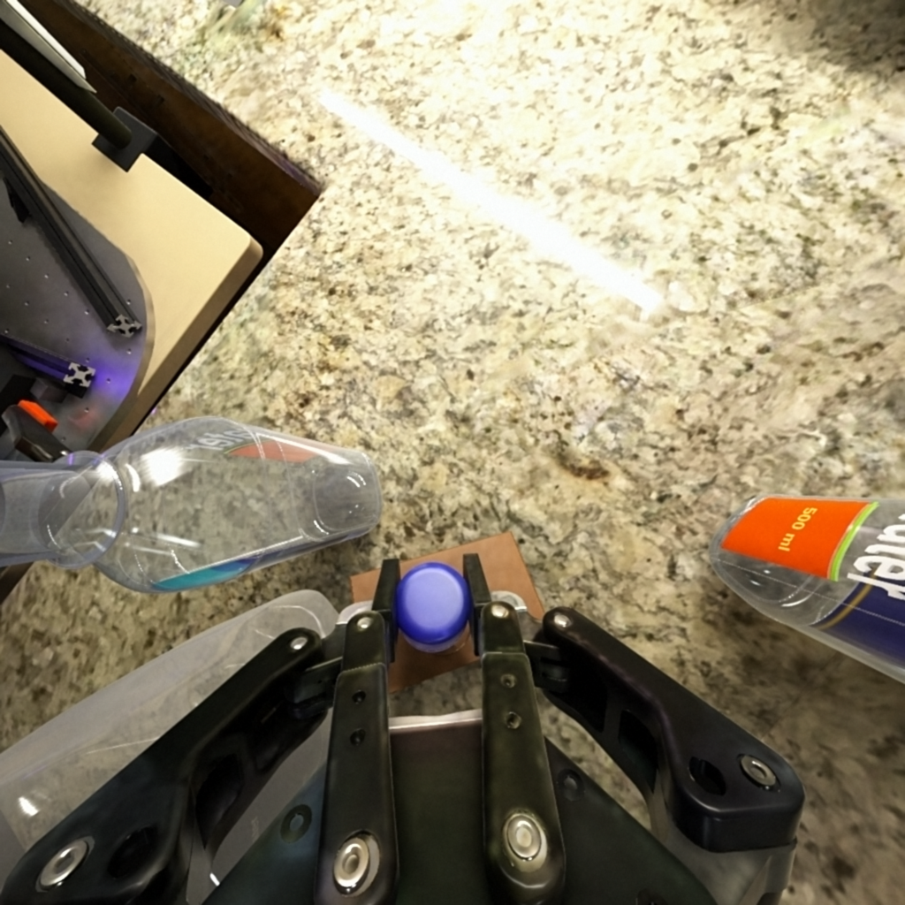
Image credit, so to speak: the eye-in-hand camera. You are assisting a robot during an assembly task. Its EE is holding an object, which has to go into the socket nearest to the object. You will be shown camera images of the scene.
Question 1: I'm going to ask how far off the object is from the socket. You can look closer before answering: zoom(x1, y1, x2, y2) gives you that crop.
zoom(340, 560, 480, 700)
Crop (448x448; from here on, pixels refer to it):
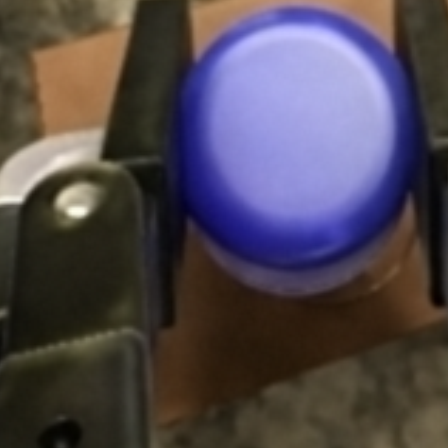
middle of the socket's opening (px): (328, 185)
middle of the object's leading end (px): (297, 162)
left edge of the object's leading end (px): (183, 162)
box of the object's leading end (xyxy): [183, 46, 411, 295]
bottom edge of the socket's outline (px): (326, 303)
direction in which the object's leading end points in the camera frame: [-0.04, 0.60, 0.80]
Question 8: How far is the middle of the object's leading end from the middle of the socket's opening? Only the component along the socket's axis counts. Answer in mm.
Can't tell exactly from nearly end-on: roughly 24 to 45 mm. A side view would help.
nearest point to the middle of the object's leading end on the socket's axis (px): (345, 157)
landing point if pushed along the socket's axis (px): (288, 189)
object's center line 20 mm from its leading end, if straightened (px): (305, 139)
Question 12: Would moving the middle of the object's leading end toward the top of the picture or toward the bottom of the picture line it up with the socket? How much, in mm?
up, 0.7 mm
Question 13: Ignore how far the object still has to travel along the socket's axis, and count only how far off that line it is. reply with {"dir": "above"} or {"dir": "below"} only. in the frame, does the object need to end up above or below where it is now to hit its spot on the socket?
{"dir": "above"}
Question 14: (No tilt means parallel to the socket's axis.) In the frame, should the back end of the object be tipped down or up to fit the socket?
down
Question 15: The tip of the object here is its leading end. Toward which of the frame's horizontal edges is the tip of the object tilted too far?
Toward the bottom edge
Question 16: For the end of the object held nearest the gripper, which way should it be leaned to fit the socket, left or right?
right
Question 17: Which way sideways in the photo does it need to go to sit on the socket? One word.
right
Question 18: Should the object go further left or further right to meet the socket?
right
